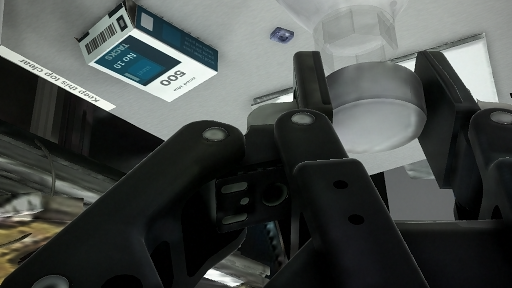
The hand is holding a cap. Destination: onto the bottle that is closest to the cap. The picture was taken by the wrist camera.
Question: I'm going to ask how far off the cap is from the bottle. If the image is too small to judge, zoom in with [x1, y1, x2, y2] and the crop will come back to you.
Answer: [270, 0, 500, 230]
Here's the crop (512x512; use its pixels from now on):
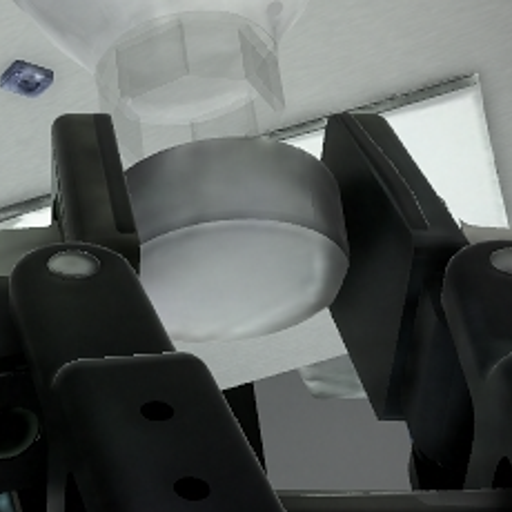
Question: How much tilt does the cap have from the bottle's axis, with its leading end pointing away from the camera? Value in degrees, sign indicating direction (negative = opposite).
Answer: 2
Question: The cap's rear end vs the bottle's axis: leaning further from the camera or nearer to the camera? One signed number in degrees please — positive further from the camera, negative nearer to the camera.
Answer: -2
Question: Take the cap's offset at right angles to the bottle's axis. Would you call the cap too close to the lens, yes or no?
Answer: Yes
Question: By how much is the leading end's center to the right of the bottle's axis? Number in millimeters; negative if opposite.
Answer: 2
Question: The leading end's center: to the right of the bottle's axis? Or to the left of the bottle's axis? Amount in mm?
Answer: 2 mm right
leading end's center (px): (216, 204)
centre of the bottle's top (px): (192, 123)
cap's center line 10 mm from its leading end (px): (223, 274)
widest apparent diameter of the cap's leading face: 243 px
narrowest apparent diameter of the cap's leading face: 132 px
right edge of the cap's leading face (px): (338, 189)
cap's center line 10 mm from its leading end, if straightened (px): (225, 275)
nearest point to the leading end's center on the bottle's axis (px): (206, 230)
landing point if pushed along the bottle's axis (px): (201, 96)
